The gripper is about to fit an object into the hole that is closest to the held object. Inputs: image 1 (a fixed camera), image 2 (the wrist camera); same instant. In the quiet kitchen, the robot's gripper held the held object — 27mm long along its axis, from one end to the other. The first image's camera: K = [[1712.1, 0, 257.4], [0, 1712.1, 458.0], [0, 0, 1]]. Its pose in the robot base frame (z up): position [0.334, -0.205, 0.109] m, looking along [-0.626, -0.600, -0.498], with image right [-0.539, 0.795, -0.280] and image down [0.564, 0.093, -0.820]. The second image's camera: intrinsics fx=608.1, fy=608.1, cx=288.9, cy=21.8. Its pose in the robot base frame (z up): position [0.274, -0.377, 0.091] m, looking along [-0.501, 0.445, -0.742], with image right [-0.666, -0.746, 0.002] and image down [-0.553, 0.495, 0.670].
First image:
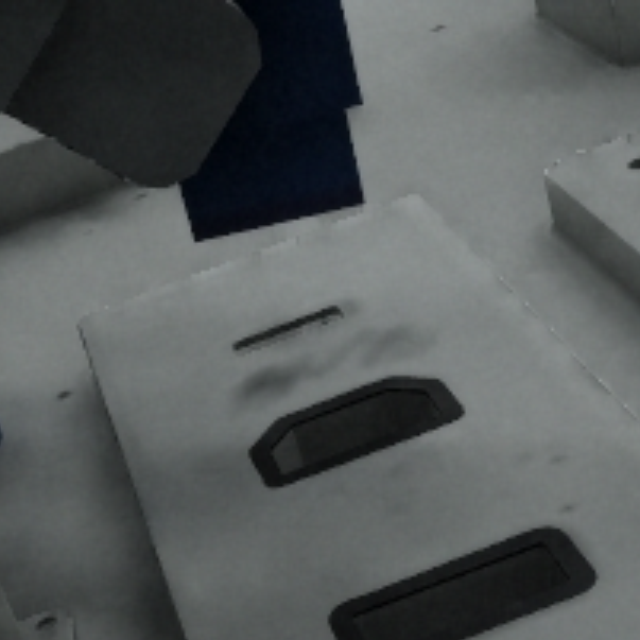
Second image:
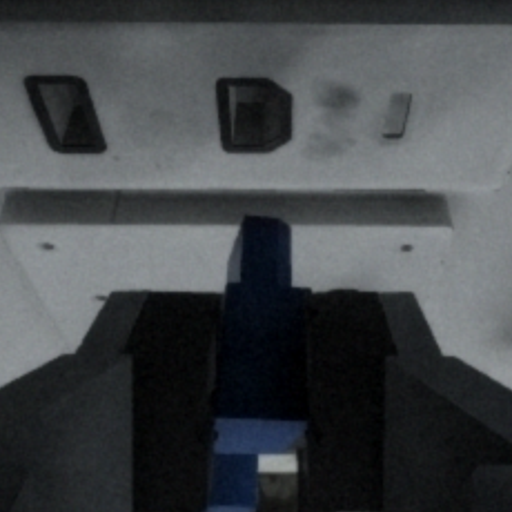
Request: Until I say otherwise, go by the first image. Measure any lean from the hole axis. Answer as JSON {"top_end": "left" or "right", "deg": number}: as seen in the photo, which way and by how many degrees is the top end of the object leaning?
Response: {"top_end": "right", "deg": 3}

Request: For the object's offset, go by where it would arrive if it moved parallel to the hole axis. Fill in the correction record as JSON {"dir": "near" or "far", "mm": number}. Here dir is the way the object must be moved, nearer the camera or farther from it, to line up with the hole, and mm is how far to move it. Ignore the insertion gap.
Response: {"dir": "near", "mm": 1.7}

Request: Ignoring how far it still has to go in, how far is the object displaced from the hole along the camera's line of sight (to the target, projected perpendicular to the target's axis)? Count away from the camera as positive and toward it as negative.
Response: +1.7 mm

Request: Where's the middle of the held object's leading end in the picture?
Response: [278, 209]

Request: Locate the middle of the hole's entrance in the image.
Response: [350, 425]

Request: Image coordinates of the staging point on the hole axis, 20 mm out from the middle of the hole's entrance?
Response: [301, 265]

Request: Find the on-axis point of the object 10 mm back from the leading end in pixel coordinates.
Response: [256, 118]

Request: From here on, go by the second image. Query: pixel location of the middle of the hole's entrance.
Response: [255, 117]

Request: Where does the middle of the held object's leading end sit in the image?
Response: [259, 241]

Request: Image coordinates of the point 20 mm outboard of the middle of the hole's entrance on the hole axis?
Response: [250, 209]

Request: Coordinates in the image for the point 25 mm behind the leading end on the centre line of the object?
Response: [253, 421]

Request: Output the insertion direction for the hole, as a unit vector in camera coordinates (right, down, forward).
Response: [0.00, -0.67, 0.74]

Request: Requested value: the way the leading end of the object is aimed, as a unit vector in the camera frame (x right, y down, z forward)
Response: [0.00, -0.71, 0.70]

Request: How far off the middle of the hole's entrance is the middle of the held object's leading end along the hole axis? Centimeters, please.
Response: 2.61 cm

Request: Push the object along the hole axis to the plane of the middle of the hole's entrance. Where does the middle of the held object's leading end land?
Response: [263, 116]

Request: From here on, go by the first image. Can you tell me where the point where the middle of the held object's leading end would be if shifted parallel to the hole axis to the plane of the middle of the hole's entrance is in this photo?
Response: [342, 419]
